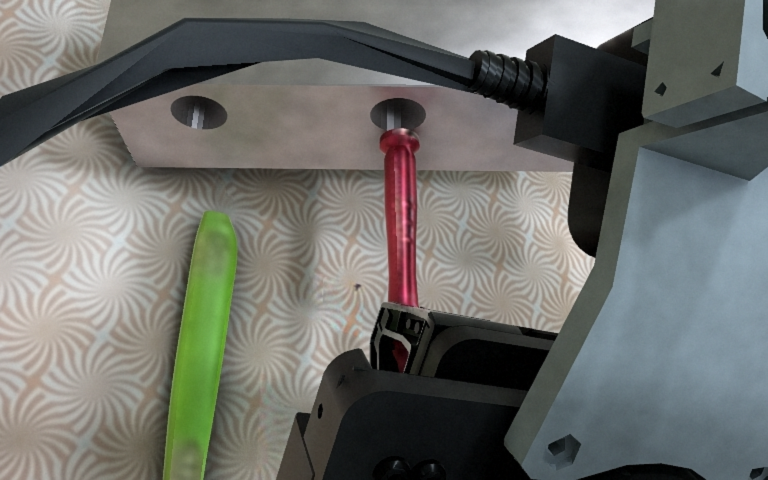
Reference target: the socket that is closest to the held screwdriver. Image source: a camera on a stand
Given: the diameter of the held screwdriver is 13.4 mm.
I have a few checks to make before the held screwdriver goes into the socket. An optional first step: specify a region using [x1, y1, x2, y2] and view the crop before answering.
[270, 90, 470, 290]
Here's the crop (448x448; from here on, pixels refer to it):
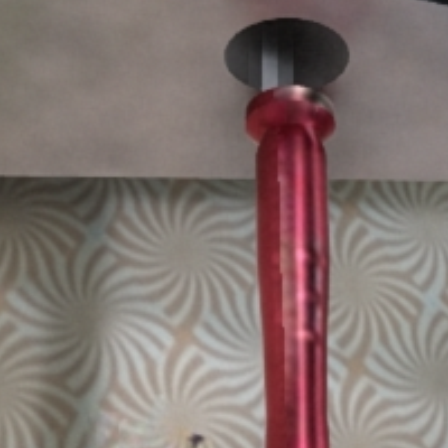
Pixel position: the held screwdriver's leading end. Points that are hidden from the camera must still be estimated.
(289,107)
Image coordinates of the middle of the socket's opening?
(286,57)
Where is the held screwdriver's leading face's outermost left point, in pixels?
(244,108)
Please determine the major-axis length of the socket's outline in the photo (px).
125
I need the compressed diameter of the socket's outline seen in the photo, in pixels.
76
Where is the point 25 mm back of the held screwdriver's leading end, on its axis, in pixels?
(292,249)
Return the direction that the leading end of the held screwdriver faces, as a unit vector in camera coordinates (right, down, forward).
[-0.01, -0.88, 0.48]
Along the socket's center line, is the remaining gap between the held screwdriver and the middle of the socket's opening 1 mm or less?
yes
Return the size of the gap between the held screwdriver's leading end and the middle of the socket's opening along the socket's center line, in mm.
0.8
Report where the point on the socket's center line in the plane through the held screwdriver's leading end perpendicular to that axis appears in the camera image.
(286,61)
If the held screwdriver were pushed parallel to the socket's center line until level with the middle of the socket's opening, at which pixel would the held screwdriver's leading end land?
(289,102)
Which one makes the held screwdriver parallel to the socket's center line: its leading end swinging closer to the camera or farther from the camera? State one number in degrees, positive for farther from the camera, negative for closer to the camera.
-1
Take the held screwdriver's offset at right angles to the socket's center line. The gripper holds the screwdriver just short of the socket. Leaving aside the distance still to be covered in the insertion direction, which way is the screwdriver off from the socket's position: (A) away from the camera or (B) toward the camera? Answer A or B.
A
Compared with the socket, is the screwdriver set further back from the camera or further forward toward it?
Further back
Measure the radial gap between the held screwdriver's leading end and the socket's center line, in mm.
11.4
